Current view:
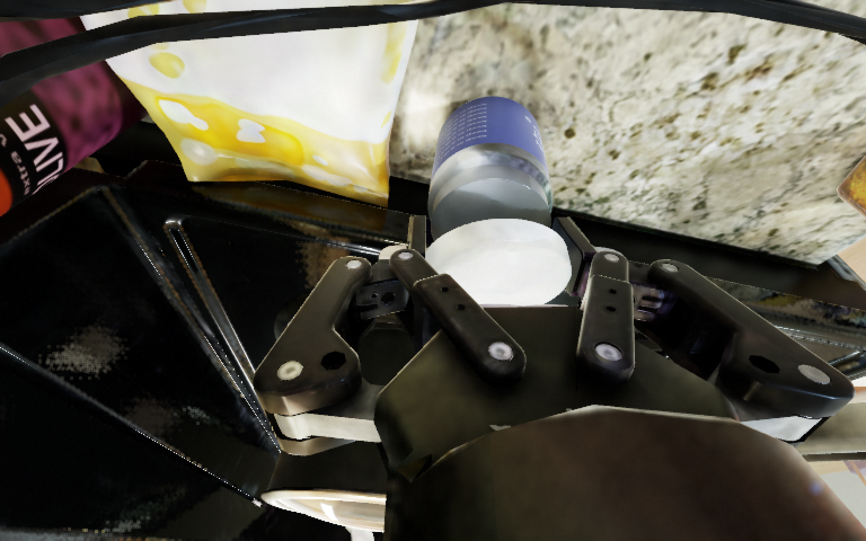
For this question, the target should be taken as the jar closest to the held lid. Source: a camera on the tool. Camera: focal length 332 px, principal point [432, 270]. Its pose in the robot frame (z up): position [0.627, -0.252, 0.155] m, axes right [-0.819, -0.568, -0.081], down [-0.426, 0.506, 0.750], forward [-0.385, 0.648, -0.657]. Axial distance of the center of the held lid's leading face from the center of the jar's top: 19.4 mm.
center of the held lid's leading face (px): [492, 265]
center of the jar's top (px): [489, 230]
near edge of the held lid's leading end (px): [491, 218]
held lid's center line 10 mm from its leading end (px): [494, 284]
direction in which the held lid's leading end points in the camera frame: [-0.01, -0.84, 0.54]
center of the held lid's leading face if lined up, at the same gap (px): [490, 259]
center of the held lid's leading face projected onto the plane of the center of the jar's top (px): [491, 237]

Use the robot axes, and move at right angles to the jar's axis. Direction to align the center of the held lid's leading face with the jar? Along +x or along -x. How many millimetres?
+x, 4 mm

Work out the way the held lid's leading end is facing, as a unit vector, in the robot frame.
[0.16, -0.07, -0.98]

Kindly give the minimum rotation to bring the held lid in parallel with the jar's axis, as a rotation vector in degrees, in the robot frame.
[4, 9, 0]

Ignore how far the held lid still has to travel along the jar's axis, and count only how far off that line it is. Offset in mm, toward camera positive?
-4 mm

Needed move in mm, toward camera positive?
4 mm

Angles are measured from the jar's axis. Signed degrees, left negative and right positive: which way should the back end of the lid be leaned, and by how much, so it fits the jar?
-4°

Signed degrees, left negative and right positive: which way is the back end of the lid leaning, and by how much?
+4°

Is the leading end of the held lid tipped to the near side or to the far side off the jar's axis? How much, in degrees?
near side, 9°

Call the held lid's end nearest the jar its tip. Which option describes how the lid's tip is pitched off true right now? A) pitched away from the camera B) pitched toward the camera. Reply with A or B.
B
